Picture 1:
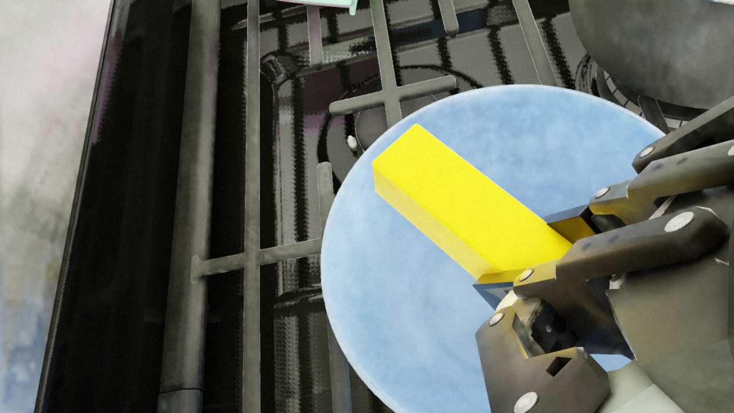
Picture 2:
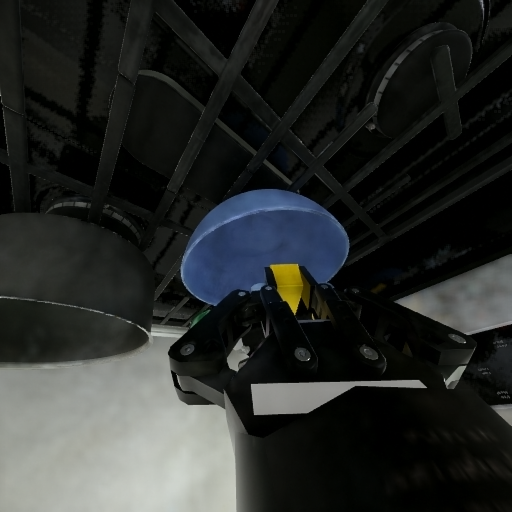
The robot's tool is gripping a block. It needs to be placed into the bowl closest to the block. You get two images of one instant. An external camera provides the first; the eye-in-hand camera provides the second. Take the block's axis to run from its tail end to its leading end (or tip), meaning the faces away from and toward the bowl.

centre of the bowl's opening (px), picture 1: (508, 242)
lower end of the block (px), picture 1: (465, 230)
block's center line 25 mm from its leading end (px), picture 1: (470, 203)
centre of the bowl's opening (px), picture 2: (267, 274)
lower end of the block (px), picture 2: (279, 289)
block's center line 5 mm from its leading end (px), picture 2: (280, 293)
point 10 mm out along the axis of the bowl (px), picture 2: (268, 282)
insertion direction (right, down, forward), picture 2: [-0.14, -0.76, 0.63]
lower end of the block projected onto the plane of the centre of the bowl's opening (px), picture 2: (276, 279)
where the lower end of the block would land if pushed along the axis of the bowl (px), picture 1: (466, 243)
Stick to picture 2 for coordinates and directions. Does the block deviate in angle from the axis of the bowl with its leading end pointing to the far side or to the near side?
far side
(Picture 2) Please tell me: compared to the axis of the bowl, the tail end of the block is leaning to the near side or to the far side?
near side
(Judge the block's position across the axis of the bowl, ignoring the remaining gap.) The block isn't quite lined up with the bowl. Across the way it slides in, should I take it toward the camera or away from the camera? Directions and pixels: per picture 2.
toward
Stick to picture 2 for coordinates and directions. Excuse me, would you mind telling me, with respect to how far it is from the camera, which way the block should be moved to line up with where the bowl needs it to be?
Nearer the camera
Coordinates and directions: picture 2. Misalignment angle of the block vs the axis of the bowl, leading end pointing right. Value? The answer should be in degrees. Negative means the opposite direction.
3
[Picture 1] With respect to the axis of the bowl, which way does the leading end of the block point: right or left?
left
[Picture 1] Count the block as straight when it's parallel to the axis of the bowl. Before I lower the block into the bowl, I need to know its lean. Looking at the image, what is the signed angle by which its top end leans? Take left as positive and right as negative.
-8°
